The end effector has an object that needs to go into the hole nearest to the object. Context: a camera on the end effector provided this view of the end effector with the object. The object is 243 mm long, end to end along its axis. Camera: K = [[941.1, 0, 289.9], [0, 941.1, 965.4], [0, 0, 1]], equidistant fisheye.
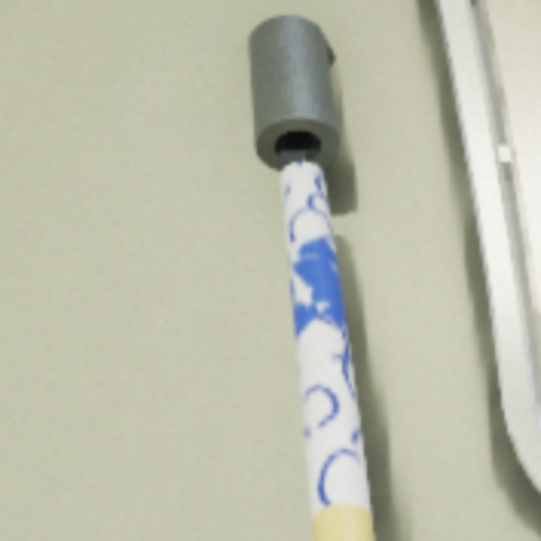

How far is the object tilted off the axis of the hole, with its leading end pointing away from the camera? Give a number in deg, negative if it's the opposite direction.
9
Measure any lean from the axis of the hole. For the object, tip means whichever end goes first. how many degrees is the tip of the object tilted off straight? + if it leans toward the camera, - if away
-9°
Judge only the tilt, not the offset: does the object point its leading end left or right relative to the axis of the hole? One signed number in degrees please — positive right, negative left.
-1
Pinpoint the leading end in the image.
(301,175)
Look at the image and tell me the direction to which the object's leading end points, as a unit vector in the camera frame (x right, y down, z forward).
[-0.06, -0.99, 0.15]
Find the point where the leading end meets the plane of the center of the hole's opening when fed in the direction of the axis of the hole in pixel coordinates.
(298,144)
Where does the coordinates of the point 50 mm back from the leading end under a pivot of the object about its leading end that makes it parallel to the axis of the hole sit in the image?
(323,410)
